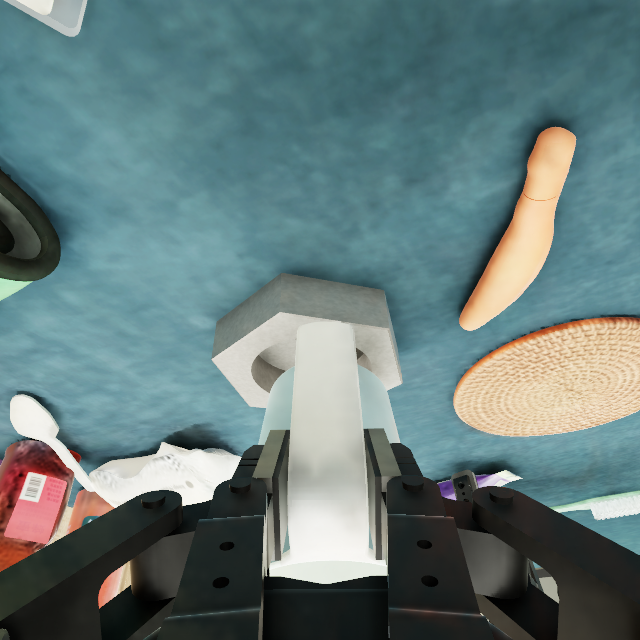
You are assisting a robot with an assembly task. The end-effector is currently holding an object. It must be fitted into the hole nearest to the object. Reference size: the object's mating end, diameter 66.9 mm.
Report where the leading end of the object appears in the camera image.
[328, 400]

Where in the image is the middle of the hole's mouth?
[311, 372]

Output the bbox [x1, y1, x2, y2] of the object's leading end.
[269, 356, 387, 438]

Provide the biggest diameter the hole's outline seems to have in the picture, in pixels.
121 px

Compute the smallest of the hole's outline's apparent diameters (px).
64 px

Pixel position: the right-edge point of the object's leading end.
[387, 400]

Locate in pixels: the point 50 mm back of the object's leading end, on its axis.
[329, 481]

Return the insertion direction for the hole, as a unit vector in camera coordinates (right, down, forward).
[-0.02, -0.79, 0.62]

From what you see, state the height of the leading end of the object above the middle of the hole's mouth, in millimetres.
18.1 mm

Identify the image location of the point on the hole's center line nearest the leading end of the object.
[311, 401]

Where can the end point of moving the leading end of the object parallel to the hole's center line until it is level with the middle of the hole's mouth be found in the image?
[327, 372]

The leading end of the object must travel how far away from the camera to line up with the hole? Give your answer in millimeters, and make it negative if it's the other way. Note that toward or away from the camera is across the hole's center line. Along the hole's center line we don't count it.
0.1

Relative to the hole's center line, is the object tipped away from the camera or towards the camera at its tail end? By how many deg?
towards, 15°

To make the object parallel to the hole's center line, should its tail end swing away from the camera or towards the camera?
away

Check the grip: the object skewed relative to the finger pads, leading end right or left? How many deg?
0°

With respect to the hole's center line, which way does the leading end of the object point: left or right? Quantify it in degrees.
right, 1°
